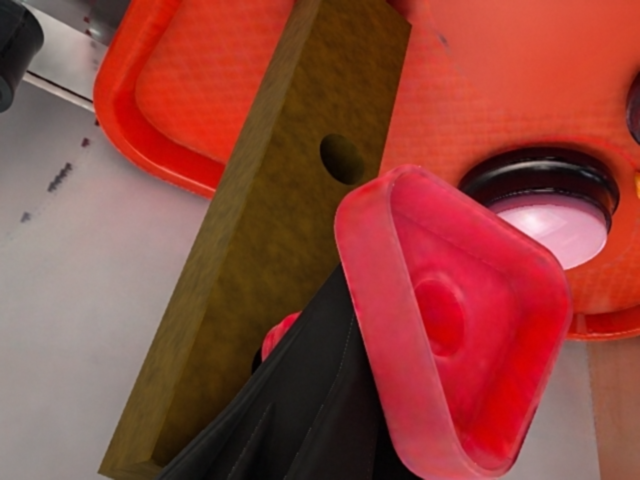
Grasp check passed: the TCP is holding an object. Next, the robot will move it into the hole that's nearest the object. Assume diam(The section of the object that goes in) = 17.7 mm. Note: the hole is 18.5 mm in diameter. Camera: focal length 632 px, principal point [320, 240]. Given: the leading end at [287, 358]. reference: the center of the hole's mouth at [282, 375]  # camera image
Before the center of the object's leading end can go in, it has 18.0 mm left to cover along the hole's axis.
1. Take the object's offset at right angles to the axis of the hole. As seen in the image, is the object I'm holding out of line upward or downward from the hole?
upward

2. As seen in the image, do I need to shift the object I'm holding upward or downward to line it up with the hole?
downward

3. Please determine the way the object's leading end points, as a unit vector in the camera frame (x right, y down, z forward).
[-0.61, 0.29, 0.73]

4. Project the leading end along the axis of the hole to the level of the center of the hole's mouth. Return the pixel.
[246, 374]

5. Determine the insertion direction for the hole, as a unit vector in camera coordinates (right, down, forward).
[-0.60, 0.35, 0.72]

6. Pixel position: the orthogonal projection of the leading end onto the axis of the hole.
[325, 359]

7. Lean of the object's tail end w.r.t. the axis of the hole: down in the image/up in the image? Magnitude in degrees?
down, 4 deg

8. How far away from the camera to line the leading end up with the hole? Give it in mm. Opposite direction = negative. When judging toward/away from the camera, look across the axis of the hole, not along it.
10.3

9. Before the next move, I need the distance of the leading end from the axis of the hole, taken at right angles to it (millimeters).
10.8 mm
